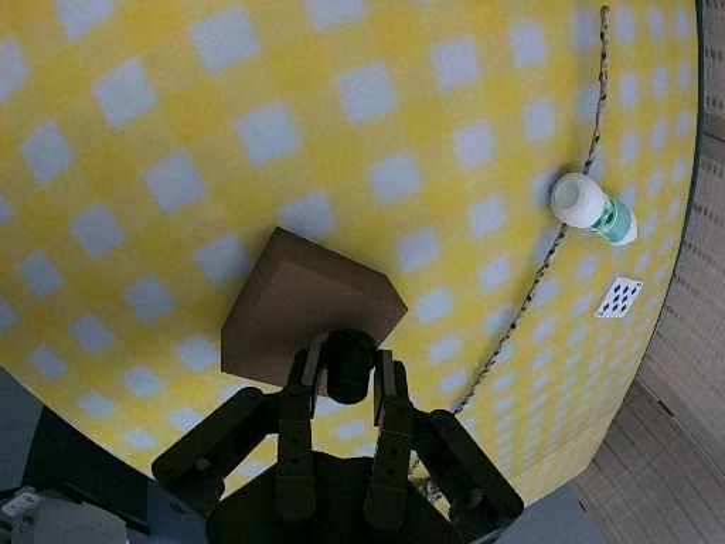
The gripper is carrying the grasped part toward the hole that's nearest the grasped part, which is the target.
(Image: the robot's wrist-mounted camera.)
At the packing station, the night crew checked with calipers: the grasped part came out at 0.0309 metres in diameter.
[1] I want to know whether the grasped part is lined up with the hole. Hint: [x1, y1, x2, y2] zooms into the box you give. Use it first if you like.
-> [250, 270, 400, 420]
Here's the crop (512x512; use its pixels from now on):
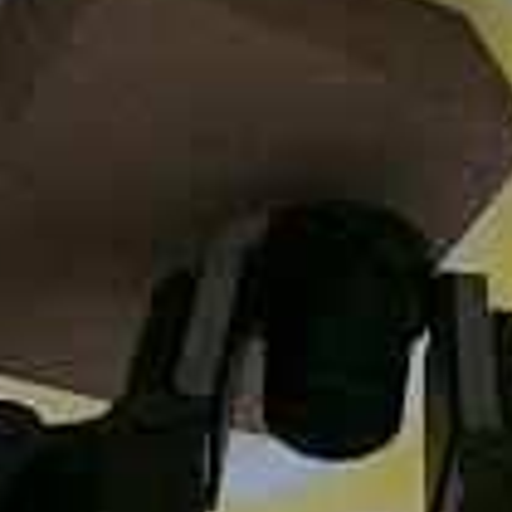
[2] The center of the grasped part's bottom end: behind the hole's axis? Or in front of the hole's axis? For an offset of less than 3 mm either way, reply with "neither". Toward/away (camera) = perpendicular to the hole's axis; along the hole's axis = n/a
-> in front
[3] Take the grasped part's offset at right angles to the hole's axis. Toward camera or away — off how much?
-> 6 mm toward the camera.
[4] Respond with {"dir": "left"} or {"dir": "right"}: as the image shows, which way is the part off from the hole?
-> {"dir": "right"}
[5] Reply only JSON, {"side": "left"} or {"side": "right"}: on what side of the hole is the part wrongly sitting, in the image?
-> {"side": "right"}
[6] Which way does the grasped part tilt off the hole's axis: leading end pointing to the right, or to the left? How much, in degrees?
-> right, 18°
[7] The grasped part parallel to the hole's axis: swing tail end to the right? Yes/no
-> yes
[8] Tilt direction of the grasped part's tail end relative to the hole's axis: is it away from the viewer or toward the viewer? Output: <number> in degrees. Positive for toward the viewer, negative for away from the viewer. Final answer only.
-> +7
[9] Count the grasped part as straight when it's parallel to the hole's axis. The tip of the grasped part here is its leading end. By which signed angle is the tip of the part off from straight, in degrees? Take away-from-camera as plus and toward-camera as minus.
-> +7°
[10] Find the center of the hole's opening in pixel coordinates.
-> (283, 275)
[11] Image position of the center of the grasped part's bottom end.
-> (345, 269)
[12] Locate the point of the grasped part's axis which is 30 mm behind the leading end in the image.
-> (332, 408)
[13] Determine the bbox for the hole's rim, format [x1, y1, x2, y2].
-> [191, 205, 373, 339]
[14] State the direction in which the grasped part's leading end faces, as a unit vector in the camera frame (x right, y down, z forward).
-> [0.04, -0.51, 0.86]
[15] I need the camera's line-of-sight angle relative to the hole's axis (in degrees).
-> 46°
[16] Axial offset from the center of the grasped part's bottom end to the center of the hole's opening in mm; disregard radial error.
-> 10 mm
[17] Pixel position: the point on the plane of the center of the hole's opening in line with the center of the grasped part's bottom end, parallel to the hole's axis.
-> (330, 231)
